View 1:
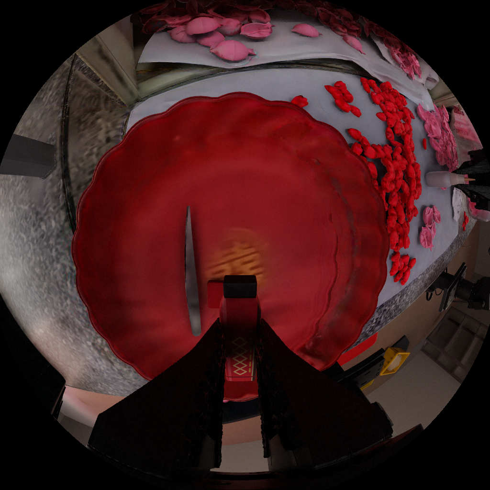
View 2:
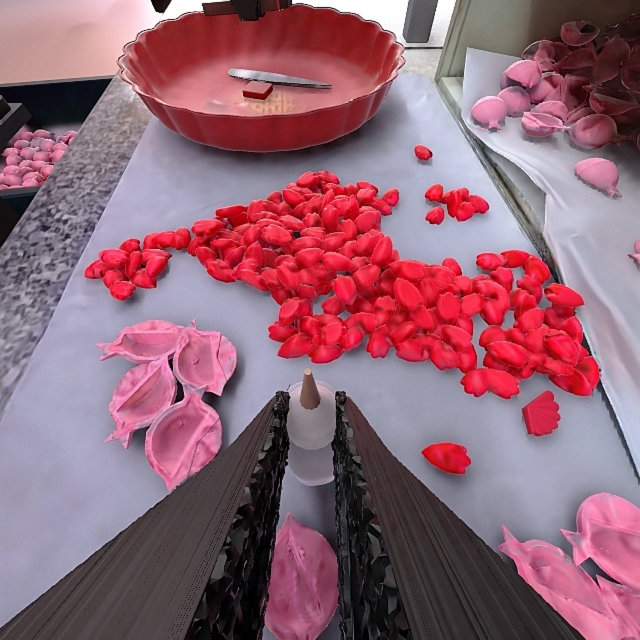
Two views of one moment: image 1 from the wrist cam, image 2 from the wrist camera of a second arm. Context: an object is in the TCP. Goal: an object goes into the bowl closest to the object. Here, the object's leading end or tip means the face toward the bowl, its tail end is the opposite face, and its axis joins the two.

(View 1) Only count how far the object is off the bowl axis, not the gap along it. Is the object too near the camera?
No
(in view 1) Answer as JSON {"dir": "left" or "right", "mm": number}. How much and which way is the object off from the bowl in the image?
{"dir": "left", "mm": 5.0}
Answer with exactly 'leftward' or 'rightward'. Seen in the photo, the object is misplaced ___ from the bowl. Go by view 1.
leftward
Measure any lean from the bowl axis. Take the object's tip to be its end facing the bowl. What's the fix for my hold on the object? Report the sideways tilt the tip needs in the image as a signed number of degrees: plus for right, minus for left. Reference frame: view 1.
-6°
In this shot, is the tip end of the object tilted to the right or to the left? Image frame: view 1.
It's tilted to the right.
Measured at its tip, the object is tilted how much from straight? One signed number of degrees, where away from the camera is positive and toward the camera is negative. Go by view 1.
-6°
